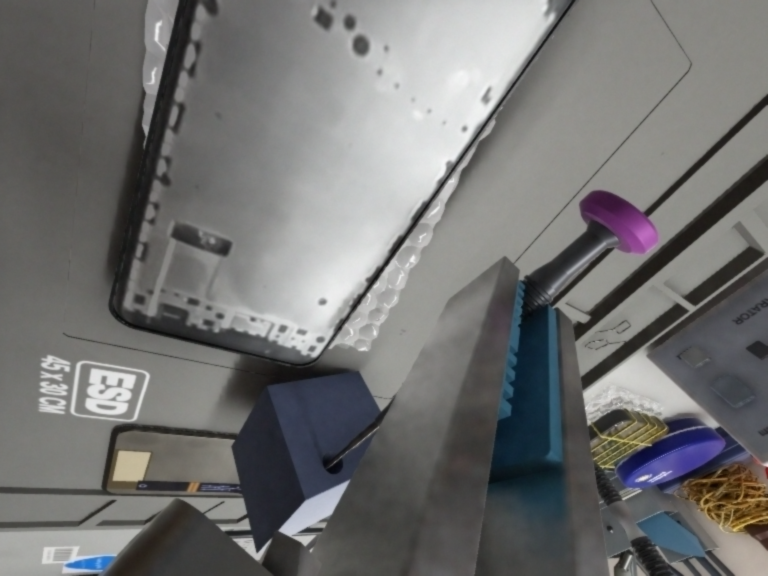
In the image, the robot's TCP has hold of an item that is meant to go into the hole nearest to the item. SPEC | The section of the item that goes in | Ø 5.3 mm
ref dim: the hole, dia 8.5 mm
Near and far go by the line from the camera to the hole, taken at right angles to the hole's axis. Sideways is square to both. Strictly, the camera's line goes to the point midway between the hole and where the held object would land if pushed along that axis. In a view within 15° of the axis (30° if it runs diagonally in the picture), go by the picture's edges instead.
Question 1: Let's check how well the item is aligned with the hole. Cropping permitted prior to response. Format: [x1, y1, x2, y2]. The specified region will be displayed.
[290, 420, 390, 520]
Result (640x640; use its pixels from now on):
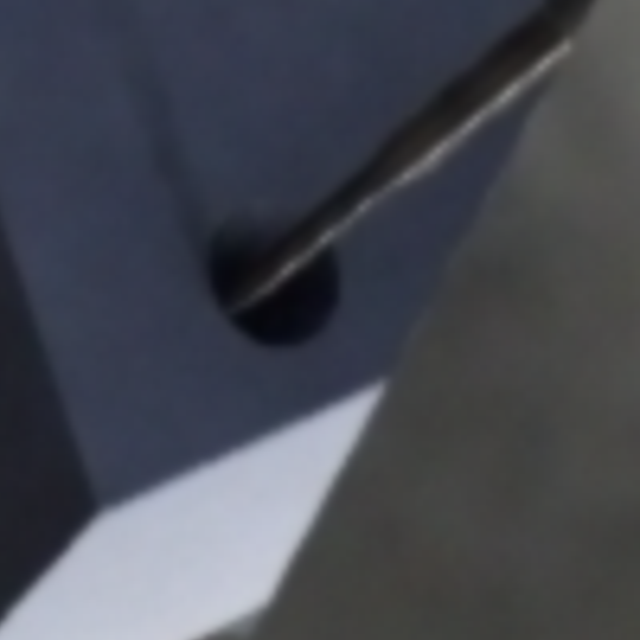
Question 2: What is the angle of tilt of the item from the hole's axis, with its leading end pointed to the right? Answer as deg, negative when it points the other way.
-7
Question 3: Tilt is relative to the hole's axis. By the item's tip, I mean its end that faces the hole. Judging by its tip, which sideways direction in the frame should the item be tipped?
Right
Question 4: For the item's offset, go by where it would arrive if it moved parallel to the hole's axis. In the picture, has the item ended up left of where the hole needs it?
Yes
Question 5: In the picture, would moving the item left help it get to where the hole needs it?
No
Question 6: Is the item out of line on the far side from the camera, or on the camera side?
On the camera side, 4 mm.
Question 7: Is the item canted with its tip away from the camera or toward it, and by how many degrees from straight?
Tip toward the camera, 11°
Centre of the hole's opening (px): (274, 271)
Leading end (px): (225, 306)
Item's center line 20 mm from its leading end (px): (449, 117)
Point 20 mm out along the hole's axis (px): (434, 91)
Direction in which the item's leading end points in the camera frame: [-0.66, 0.68, 0.30]
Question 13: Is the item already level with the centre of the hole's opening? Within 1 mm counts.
Yes
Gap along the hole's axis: 0 mm
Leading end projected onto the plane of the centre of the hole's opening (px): (223, 308)
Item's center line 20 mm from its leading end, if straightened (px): (385, 123)
